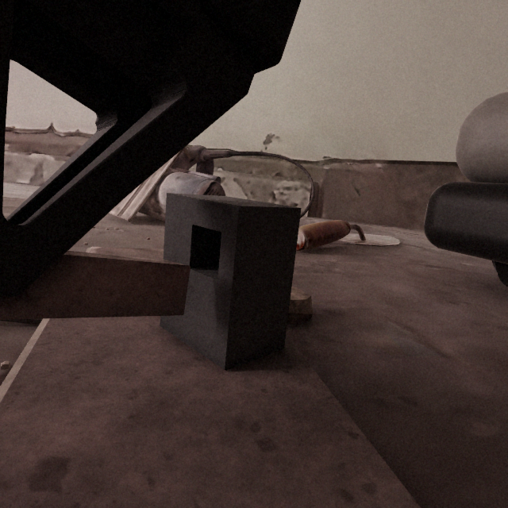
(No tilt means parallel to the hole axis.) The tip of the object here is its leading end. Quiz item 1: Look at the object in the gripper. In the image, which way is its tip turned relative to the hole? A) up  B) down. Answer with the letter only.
B

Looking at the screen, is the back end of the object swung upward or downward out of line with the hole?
upward

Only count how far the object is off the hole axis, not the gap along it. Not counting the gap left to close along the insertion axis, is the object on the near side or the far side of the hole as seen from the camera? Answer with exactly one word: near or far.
near

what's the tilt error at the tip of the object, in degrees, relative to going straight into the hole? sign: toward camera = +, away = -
-2°

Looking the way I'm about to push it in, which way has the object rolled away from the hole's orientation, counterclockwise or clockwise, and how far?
Counterclockwise, 6°.

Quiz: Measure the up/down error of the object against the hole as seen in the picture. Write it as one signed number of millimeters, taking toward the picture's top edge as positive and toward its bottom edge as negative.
-10.8 mm

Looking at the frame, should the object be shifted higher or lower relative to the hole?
Higher
